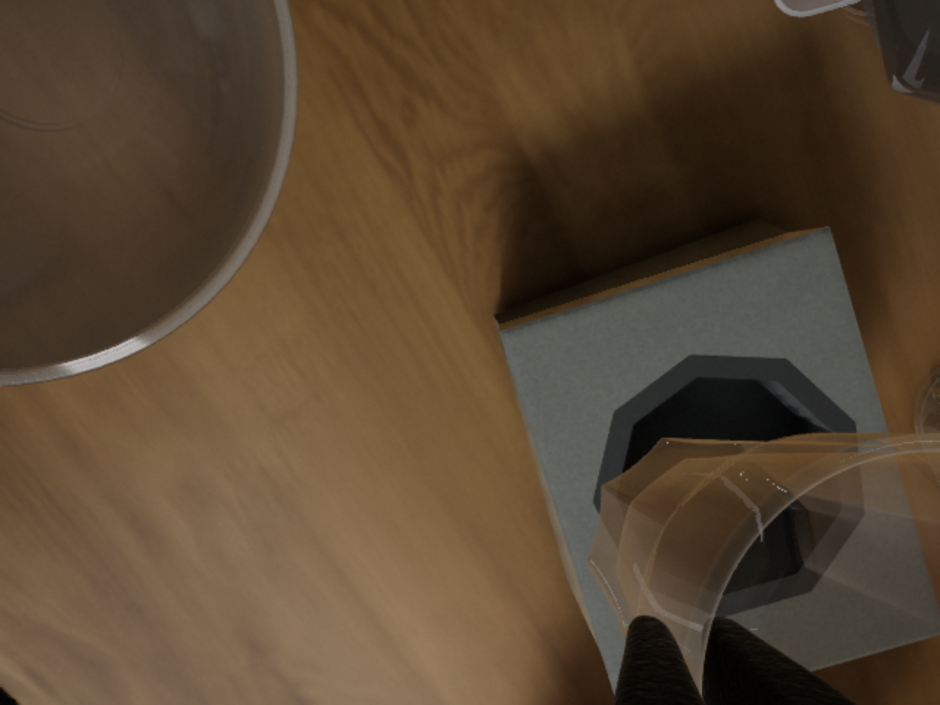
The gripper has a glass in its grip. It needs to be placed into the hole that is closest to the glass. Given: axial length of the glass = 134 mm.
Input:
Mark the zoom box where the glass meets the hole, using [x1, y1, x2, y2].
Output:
[370, 135, 940, 705]
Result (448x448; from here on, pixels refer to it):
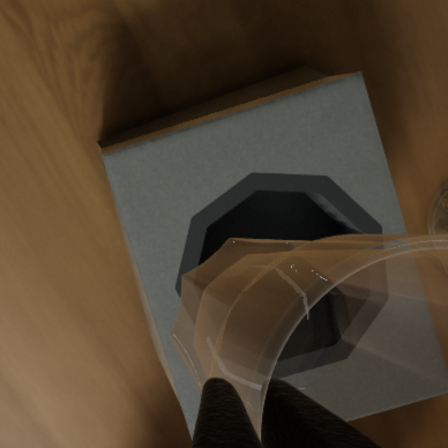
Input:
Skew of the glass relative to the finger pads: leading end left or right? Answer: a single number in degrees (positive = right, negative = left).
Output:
-3
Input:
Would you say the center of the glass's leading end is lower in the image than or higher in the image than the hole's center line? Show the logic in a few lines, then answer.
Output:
Leading end at [254, 321], hole at [282, 275]
Gap along the axis ≈ 20.2 mm
Pushed straight in, it lands at [244, 307]
Its miss has a component of 32.5 px down in the image
Scale that way ≈ 2.28 px/mm
Offset = 32.5 / 2.28 = 14.3 mm
=> Lower
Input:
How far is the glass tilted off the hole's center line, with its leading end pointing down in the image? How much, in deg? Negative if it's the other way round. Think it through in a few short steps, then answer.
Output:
Leading end at [254, 321]
50 mm back along its center line: [300, 349]
If it were straight, that would be at [288, 368]
The difference has a component of 19.2 px up in the image
At about 2.95 px/mm, that's 19.2 / 2.95 = 6.5 mm
Its back end leans asin(6.5 / 50) = 7° that way, so its leading end points down in the image
=> 7
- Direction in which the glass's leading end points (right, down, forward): [-0.04, 0.04, 1.00]
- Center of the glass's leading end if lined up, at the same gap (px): [295, 287]
